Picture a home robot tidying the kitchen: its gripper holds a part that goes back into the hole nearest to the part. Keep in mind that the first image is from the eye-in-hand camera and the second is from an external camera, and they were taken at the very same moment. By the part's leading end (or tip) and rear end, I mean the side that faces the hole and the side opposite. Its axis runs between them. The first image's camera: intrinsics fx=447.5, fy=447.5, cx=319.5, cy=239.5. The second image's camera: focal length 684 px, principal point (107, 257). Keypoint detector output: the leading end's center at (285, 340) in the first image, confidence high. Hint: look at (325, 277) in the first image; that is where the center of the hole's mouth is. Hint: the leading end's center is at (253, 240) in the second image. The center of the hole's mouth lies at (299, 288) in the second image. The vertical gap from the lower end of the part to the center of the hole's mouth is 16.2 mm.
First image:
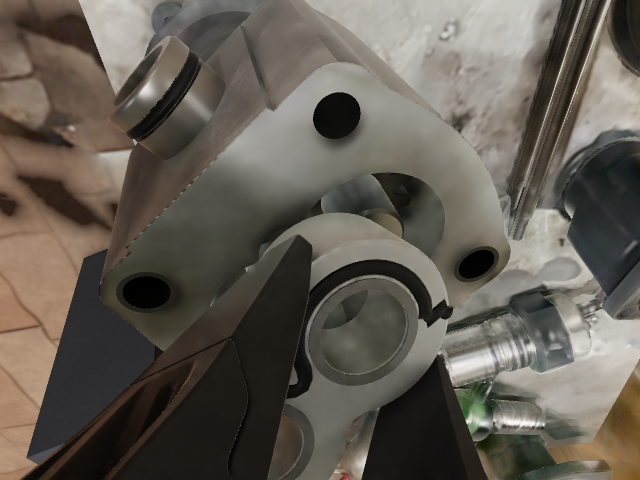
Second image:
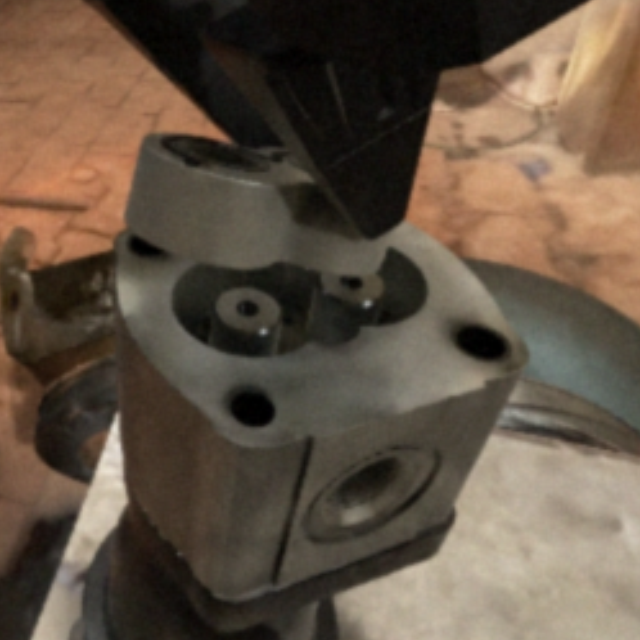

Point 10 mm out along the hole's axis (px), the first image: (334, 303)

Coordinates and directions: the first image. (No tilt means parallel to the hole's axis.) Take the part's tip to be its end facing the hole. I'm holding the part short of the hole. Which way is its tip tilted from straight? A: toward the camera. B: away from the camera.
B

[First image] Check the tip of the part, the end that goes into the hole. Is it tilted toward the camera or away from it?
Away from it

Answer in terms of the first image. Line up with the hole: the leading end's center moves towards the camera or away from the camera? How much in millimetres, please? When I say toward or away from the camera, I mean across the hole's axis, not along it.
Towards, 1.6 mm

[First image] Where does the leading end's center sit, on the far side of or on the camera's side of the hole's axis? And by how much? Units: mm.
Far side, 1.6 mm
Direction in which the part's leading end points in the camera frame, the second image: [-0.21, 0.90, 0.37]
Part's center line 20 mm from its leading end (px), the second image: (275, 170)
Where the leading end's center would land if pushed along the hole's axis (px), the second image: (247, 285)
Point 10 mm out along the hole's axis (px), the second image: (304, 261)

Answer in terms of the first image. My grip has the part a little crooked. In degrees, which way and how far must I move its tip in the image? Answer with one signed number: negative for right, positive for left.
-9°

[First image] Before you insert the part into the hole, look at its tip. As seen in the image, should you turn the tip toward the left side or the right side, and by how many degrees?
The right side, 9 degrees
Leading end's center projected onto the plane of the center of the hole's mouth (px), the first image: (276, 295)
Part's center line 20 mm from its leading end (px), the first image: (308, 386)
